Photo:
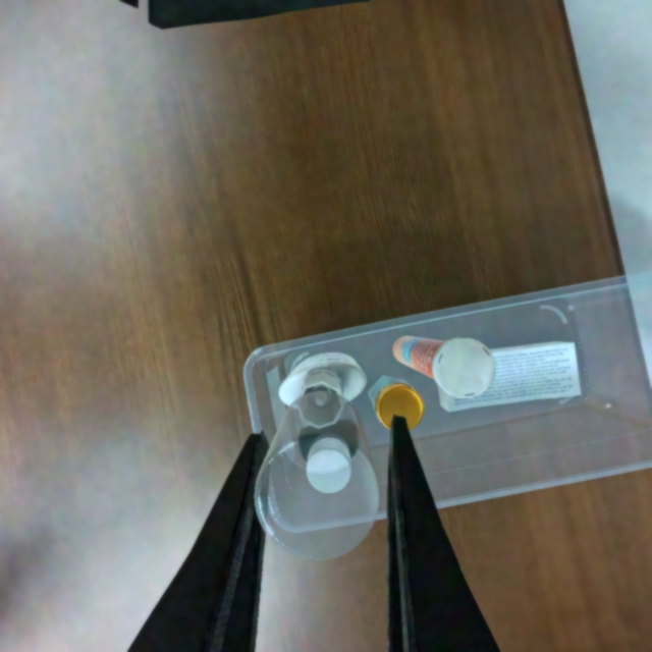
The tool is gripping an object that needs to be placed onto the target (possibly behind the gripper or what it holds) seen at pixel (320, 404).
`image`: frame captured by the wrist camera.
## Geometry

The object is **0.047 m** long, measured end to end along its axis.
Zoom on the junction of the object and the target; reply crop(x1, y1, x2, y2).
crop(210, 340, 420, 550)
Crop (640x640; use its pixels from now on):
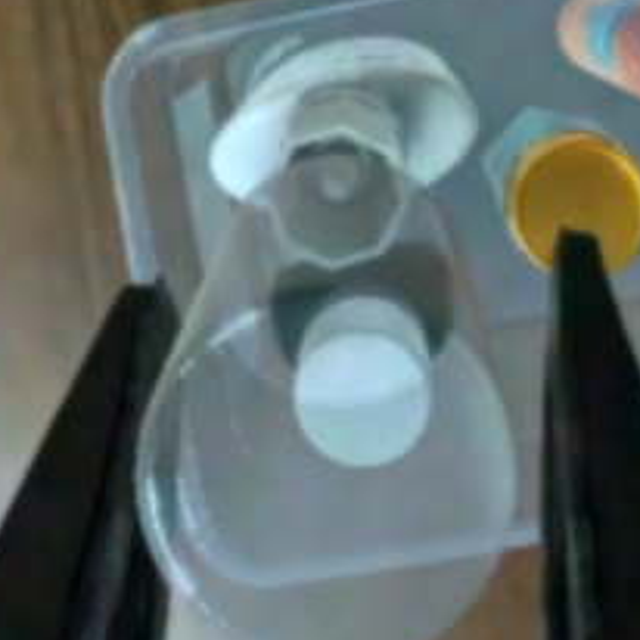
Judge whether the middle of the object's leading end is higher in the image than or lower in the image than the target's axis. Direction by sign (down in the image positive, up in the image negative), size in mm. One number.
-2.6
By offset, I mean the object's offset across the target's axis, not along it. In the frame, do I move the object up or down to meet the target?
down
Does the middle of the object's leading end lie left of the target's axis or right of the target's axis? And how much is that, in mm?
Right, 2.4 mm
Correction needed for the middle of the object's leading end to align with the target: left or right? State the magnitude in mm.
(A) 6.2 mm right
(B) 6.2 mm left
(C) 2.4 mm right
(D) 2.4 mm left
D
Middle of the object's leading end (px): [341, 279]
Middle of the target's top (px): [335, 197]
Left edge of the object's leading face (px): [214, 279]
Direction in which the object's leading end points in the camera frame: [0.01, 0.00, 1.00]
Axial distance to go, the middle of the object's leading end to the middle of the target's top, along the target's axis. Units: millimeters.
Hard to tell from nearly end-on: roughly 41 to 60 mm. A look from the side would settle it.
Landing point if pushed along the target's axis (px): [349, 182]
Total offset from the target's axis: 3.6 mm
